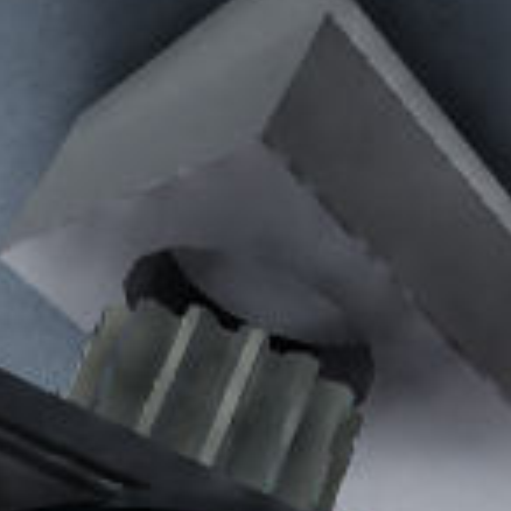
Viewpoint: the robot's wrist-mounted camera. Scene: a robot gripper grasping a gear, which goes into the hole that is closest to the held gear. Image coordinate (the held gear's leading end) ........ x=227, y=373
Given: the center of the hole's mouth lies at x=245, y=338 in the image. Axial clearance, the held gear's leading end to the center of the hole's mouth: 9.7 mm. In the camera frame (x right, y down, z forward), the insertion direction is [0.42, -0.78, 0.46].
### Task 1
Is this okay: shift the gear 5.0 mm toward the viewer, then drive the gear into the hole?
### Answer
No. That move goes the wrong way. Tilt the gear's rear end 3° to the left and 7° toward the viewer, pivoting on its leading end. Shift the gear 5.0 mm away from the viewer. Then push it straight in.
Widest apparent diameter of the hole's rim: 271 px
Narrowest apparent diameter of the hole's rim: 136 px
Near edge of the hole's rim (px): x=278, y=269
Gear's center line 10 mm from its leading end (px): x=203, y=432
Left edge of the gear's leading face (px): x=98, y=318
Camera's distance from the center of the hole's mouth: 16.2 cm
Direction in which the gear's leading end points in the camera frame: [0.38, -0.85, 0.35]
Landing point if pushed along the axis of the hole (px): x=251, y=323
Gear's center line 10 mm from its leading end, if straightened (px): x=201, y=427
